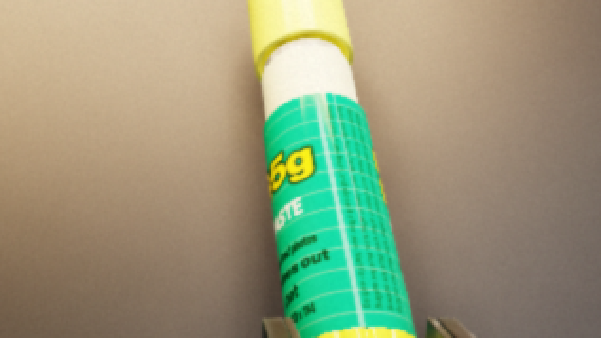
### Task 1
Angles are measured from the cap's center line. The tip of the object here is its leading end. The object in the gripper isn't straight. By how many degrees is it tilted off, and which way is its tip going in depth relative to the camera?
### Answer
5.4°, tip away from the camera
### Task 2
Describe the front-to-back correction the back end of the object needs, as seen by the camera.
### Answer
Leaning away from the camera
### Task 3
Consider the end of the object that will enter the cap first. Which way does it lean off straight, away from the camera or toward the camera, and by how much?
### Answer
Away from the camera, 5.4°
